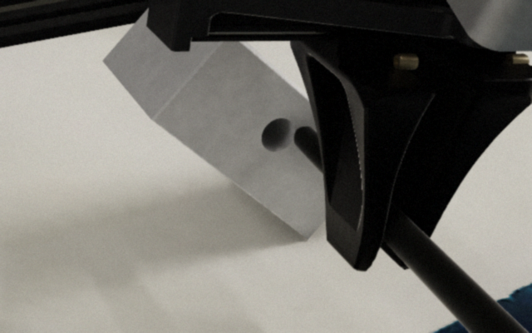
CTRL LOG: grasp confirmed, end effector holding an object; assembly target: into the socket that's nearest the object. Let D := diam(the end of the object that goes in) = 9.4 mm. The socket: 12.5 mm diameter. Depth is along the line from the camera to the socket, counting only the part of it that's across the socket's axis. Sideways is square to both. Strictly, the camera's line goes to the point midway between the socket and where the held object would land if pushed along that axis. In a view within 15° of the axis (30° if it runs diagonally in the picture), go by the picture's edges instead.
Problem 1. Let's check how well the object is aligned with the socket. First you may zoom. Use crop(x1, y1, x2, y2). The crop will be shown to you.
crop(220, 80, 340, 200)
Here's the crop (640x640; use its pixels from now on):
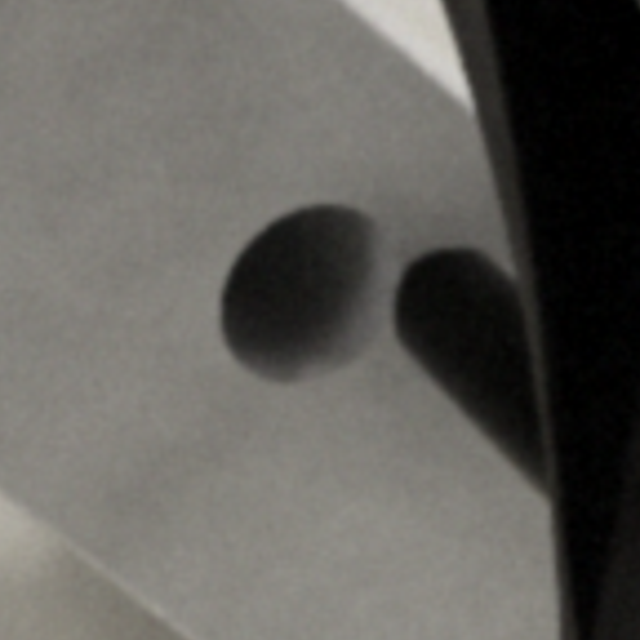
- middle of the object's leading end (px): (426,280)
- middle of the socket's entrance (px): (310,294)
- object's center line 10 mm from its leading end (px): (494,348)
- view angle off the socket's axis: 36.6°
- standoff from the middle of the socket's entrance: 1.9 mm
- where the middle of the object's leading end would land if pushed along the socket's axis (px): (413,267)
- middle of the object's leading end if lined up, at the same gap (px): (323,307)
